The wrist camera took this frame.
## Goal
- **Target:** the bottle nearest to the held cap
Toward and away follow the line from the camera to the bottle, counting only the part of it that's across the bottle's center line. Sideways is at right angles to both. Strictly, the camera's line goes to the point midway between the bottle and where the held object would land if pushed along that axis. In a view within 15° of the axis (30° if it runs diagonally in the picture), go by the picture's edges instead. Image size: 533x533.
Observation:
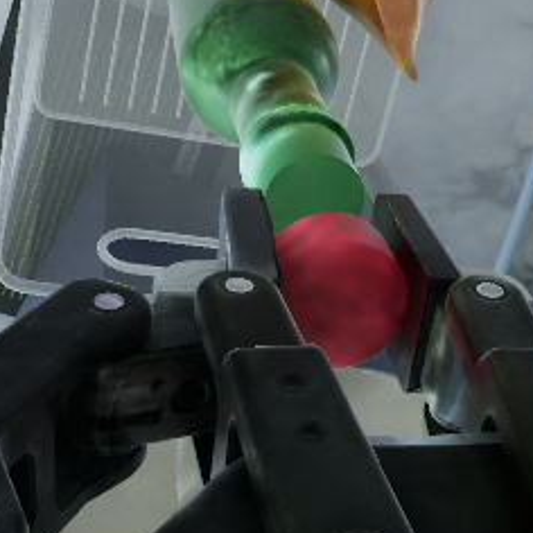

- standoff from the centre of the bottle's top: 27.4 mm
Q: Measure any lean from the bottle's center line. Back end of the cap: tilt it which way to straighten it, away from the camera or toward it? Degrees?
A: Away from the camera, 4°
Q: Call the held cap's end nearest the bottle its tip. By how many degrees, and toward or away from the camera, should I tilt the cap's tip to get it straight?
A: 4 degrees, toward the camera.
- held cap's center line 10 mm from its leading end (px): [336, 300]
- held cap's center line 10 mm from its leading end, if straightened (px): [336, 304]
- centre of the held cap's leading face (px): [325, 273]
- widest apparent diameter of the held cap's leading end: 136 px
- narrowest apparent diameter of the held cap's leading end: 116 px
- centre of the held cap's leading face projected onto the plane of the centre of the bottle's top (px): [299, 204]
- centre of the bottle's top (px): [314, 202]
